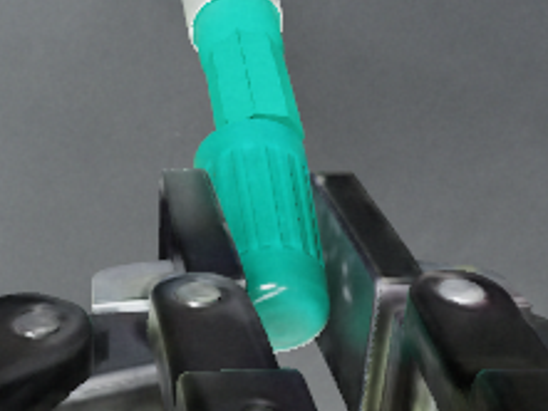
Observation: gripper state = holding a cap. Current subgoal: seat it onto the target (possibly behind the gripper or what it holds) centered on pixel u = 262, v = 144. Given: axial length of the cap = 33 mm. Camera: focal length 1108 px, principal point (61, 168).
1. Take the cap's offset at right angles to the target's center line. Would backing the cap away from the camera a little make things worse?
Yes
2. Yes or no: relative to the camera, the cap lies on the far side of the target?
Yes
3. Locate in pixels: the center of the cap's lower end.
(248, 159)
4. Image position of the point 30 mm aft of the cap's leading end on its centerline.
(273, 310)
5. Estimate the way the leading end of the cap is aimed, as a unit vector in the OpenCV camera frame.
[0.01, -0.69, 0.73]
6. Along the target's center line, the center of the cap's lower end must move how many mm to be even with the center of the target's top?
1 mm
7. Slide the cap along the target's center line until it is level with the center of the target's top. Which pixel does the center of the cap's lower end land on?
(247, 154)
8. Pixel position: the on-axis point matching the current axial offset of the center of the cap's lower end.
(263, 149)
